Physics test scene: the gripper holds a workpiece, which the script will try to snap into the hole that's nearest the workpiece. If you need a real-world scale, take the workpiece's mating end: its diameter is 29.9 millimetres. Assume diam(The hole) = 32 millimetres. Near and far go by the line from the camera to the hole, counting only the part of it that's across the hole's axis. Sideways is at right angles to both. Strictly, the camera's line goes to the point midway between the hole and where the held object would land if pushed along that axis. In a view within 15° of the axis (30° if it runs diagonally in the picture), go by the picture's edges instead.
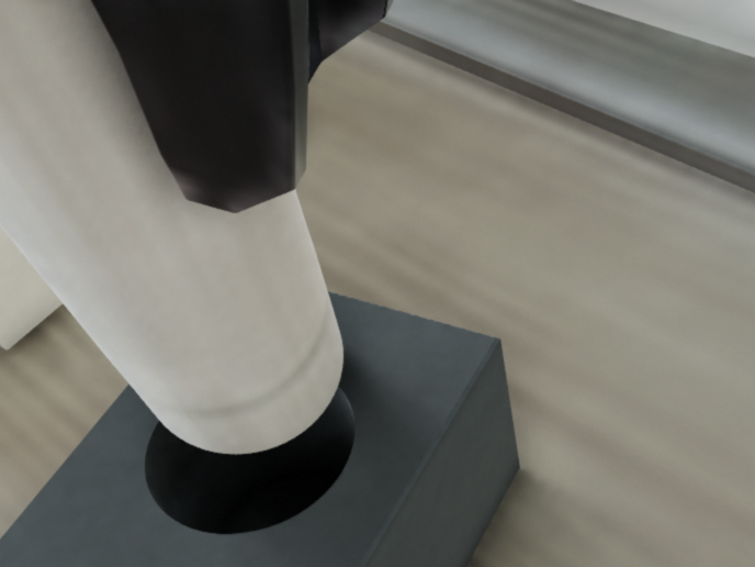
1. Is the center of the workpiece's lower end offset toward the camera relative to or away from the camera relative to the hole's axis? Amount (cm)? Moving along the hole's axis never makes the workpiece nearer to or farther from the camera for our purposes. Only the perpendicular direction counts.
Away, 0.7 cm
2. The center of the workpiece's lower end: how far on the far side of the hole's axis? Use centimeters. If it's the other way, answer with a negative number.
+0.7
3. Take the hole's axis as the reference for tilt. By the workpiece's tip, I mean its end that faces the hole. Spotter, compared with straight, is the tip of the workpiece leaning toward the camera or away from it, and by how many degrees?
Away from the camera, 16.7°
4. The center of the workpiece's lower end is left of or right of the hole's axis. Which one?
Right
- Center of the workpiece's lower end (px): (243,362)
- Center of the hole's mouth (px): (249,441)
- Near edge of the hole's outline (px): (286,520)
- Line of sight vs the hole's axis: 41.1 deg
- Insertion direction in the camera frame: [0.16, 0.60, 0.78]
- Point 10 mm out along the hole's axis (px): (227,399)
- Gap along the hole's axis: 0.8 cm
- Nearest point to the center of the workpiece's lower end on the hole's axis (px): (232,408)
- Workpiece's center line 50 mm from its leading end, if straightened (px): (100,58)
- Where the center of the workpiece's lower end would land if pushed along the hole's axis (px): (259,396)
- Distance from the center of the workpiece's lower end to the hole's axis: 0.9 cm
